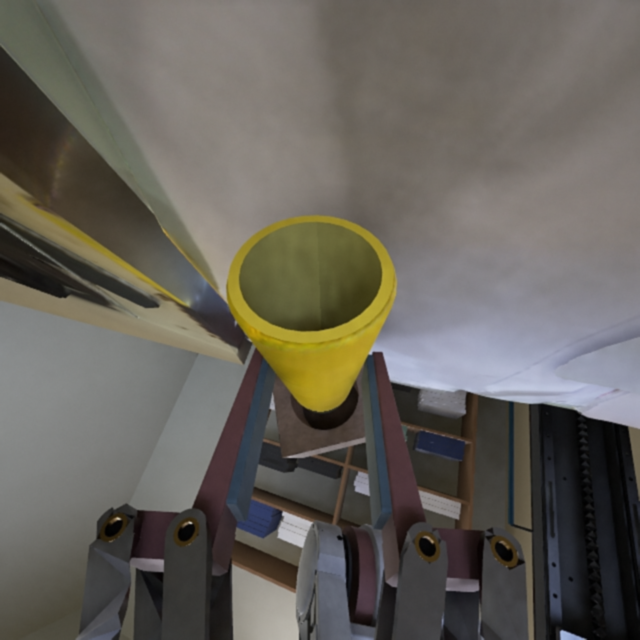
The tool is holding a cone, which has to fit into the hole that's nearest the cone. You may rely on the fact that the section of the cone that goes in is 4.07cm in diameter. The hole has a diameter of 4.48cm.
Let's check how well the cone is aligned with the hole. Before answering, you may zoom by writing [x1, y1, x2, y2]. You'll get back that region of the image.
[200, 230, 440, 470]
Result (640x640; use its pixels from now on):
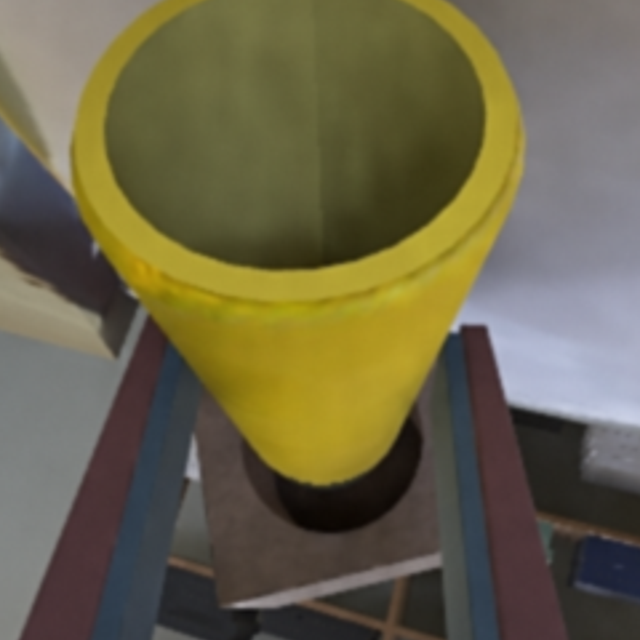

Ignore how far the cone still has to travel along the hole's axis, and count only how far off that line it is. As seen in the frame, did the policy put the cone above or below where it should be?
Above

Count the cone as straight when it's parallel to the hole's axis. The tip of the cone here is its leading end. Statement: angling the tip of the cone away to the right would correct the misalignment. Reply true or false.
true

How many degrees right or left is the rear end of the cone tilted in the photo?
6° right.

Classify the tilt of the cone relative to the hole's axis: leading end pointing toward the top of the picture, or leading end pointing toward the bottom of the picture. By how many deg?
6 degrees down

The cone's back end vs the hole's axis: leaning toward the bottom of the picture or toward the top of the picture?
Up
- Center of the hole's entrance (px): x=330, y=435
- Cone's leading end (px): x=324, y=421
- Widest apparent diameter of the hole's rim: 187 px
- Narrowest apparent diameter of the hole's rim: 180 px
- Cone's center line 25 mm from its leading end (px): x=320, y=383
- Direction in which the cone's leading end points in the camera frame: [0.04, 0.52, 0.85]
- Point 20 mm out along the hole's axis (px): x=318, y=417
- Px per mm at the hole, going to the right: 4.0
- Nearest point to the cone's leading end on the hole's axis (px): x=327, y=430
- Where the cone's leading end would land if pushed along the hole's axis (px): x=327, y=426
